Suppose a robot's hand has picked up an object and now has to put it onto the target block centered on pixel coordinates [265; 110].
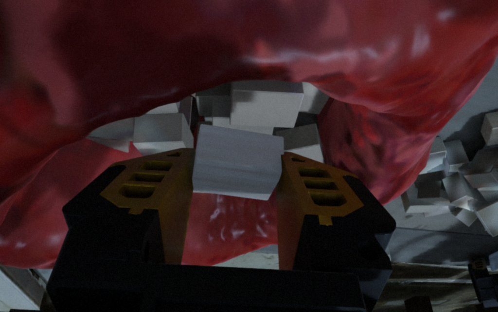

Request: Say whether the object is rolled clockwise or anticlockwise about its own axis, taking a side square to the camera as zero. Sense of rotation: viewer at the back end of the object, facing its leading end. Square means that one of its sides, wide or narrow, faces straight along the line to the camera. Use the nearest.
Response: Clockwise

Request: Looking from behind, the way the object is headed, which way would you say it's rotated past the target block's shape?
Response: Clockwise.

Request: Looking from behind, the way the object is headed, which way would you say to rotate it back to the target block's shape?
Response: Counterclockwise.

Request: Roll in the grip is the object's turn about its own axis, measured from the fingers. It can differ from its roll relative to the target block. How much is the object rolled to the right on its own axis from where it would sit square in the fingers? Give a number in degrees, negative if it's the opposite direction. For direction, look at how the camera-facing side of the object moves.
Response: 9

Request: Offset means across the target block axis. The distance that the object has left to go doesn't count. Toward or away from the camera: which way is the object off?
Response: Toward the camera

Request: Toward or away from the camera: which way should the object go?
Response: Away from the camera
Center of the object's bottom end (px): (237, 147)
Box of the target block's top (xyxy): [229, 90, 305, 128]
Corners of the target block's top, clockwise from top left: (232, 90), (305, 94), (294, 128), (229, 125)
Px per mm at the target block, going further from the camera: 1.3
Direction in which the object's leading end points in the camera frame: [0.04, -0.84, 0.55]
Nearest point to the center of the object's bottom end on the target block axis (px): (268, 162)
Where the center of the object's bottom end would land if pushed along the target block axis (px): (236, 94)
